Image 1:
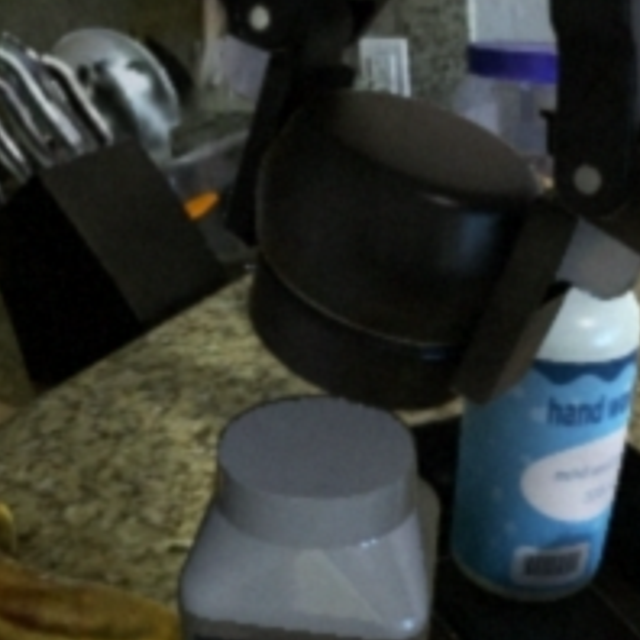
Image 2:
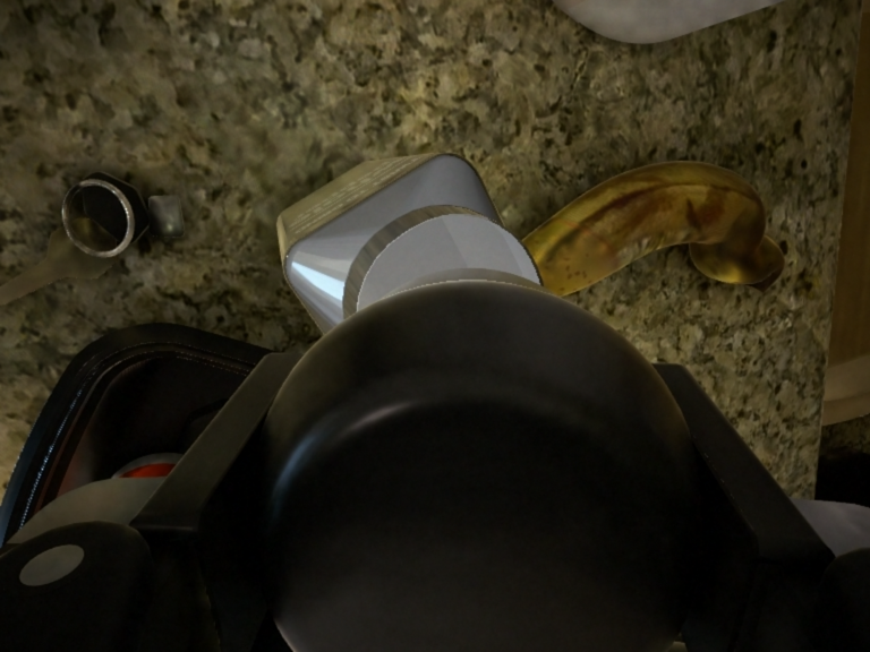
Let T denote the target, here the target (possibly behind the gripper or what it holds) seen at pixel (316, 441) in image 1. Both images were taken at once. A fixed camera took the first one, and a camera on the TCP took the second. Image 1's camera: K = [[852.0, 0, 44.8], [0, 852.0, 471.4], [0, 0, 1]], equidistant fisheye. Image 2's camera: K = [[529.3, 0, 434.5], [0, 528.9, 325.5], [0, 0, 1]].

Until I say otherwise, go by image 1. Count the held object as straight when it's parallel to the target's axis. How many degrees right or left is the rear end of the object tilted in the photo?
16° right.
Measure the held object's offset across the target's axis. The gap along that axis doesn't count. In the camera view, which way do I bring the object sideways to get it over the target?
To the left
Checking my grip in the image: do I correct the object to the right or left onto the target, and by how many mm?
Left, 9.7 mm
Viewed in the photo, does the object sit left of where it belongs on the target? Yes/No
No
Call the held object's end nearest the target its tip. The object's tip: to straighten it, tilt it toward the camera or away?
Toward, by 12°.
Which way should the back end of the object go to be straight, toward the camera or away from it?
Away from the camera, by 12°.
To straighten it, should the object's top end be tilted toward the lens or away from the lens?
Away from the lens, 12 degrees.
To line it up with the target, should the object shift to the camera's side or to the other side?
the camera's side
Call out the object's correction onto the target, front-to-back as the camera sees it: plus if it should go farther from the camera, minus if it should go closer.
-4.5 mm
